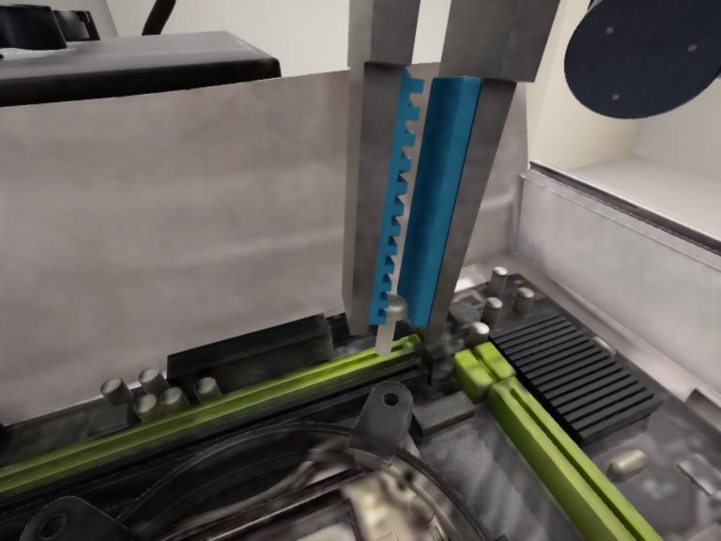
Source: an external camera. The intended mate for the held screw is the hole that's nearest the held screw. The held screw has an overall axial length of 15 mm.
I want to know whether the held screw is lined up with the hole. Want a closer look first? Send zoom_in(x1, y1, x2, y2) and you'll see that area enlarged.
zoom_in(280, 270, 460, 450)
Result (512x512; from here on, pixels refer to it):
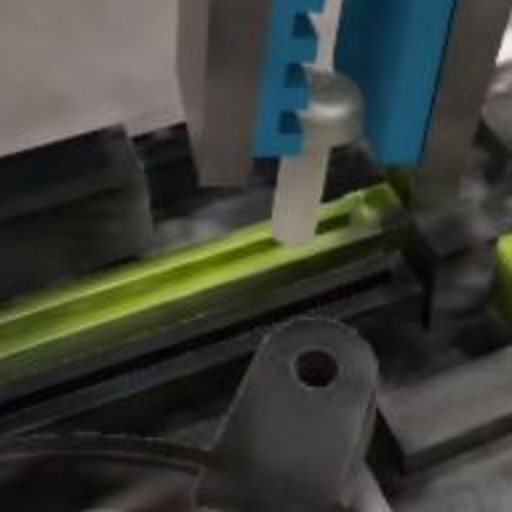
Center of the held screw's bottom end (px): (291, 235)
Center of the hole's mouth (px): (316, 367)
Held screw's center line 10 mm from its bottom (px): (307, 140)
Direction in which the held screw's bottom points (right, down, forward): [-0.11, 0.89, 0.45]
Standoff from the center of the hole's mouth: 17 mm
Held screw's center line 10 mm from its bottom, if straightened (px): (292, 153)
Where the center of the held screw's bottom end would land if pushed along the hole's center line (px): (290, 354)

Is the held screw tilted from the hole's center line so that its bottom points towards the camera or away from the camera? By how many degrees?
10° towards

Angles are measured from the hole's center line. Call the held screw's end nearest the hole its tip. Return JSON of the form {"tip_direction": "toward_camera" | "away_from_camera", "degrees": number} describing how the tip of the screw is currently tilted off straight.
{"tip_direction": "toward_camera", "degrees": 10}

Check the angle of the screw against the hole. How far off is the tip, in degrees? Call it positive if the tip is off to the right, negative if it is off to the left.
-7°

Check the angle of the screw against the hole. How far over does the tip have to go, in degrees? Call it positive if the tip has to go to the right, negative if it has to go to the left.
+7°

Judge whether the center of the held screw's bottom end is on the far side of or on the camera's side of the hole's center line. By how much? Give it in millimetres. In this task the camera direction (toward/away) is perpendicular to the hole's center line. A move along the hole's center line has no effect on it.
1 mm to the far side
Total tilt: 12°
